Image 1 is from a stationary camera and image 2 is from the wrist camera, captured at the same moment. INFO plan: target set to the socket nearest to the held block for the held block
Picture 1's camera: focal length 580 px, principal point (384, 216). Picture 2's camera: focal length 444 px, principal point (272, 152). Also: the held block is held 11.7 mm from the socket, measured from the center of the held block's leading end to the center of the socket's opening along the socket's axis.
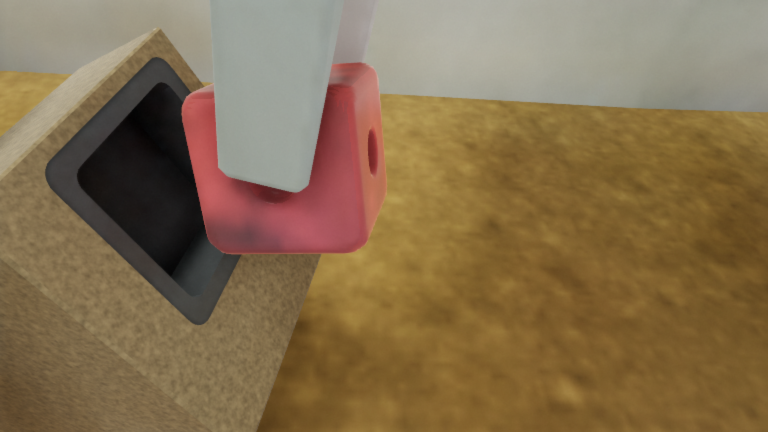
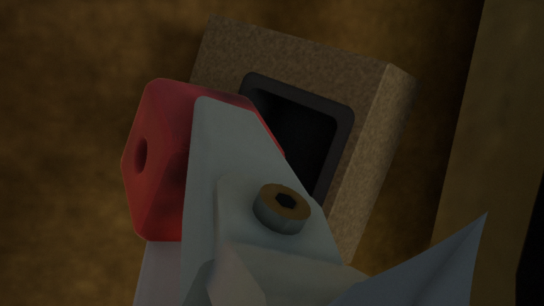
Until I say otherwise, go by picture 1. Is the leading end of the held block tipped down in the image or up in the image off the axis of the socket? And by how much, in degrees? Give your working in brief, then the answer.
Leading end at (224, 157)
30 mm back along its center line: (358, 152)
If it were straight, that would be at (338, 115)
The difference has a component of 42.1 px down in the image
At about 4.97 px/mm, that's 42.1 / 4.97 = 8.5 mm
Its rear end leans asin(8.5 / 30) = 16° that way, so its leading end points up in the image
Answer: up, 16 deg
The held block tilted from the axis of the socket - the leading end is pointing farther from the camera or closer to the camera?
closer
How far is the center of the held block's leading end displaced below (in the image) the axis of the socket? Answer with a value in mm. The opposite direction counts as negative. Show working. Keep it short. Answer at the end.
Leading end at (224, 157), socket at (179, 187)
Gap along the axis ≈ 11.7 mm
Pushed straight in, it lands at (185, 171)
Its miss has a component of 13.4 px up in the image
Scale that way ≈ 4.51 px/mm
Offset = 13.4 / 4.51 = 3.0 mm
Answer: -3.0
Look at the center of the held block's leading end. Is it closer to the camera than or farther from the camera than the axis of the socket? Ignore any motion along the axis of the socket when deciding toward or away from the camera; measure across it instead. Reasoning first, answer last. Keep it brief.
Picture 1: leading end at (224, 157), socket at (179, 187)
Picture 2: leading end at (248, 168), socket at (273, 154)
Let g be the gap along the axis, d the offset away from picture 1's camera, and s the offset downward in picture 1
s ≈ -3.0 mm
In picture 1 it looks 11.0 mm out along the axis: 0.72 g + 0.69 d + 0.01 s = 11.0
In picture 2 it looks 4.7 mm across the axis (down is positive): 0.74 d - 0.68 s = 4.7
Solving: g = 11.9 mm, d = 3.6 mm
Answer: farther
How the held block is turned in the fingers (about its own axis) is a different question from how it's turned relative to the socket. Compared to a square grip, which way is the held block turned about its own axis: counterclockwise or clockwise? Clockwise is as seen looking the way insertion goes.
clockwise
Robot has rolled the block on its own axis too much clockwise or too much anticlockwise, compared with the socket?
clockwise
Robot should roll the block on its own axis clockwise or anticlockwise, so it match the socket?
anticlockwise
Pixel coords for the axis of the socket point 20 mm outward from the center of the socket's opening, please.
(248, 163)
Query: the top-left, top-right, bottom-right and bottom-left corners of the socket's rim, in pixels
(162, 76), (255, 194), (197, 303), (70, 177)
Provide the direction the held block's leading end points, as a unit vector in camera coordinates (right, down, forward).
[-0.99, 0.02, 0.17]
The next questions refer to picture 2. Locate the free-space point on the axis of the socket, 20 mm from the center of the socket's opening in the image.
(232, 150)
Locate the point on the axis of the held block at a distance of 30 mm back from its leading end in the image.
(152, 156)
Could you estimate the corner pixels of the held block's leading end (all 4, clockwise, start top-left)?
(251, 95), (293, 159), (245, 244), (214, 174)
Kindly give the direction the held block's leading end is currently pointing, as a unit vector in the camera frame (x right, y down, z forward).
[0.83, 0.12, 0.54]
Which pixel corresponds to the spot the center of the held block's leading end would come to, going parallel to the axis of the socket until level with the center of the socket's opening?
(271, 169)
